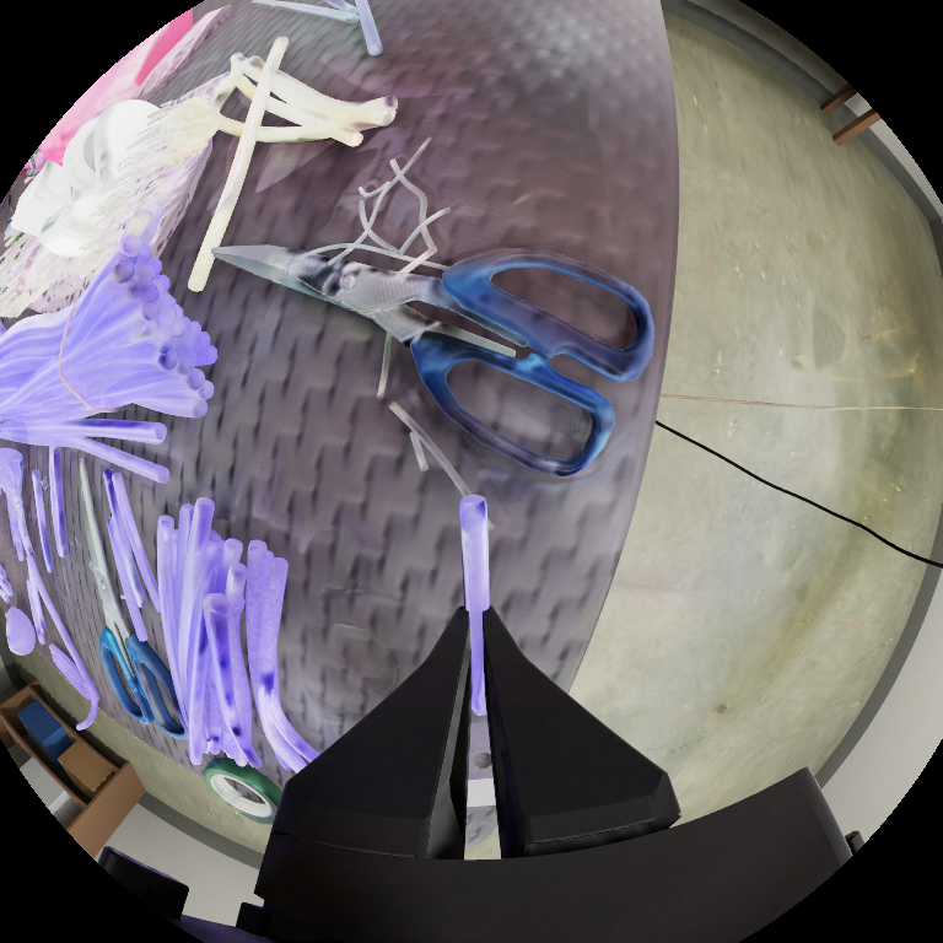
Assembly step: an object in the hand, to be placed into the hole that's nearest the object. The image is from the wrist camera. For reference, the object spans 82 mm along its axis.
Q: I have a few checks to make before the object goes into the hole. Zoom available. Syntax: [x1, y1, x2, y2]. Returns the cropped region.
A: [410, 660, 590, 840]
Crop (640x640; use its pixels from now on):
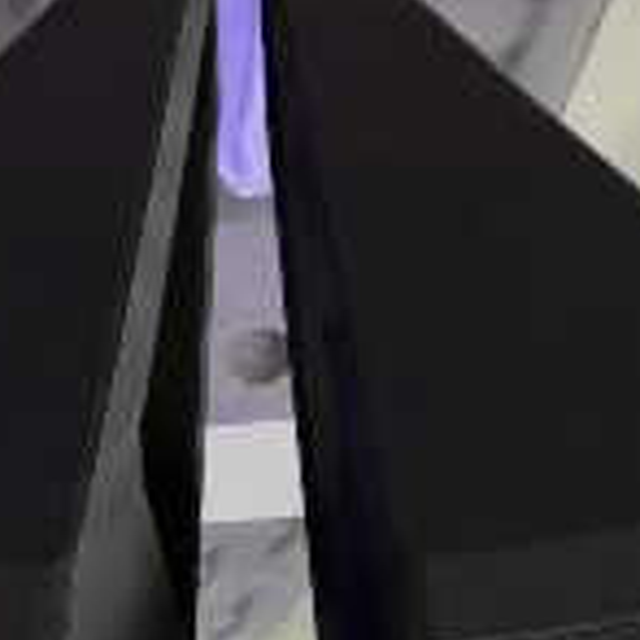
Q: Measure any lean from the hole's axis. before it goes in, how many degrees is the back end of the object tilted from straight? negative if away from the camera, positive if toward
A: -4°
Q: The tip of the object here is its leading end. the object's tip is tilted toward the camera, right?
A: yes
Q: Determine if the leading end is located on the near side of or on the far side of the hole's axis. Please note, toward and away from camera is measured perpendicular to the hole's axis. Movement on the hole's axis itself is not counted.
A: far side
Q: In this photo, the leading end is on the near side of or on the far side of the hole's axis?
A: far side
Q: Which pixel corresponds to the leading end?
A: (252, 179)
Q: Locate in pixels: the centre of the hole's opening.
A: (260, 355)
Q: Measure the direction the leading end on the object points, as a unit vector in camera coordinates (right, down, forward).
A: [0.04, 0.96, 0.28]
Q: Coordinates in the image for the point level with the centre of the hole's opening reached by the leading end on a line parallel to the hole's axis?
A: (255, 309)
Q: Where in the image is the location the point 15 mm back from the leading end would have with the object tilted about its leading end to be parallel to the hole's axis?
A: (250, 95)
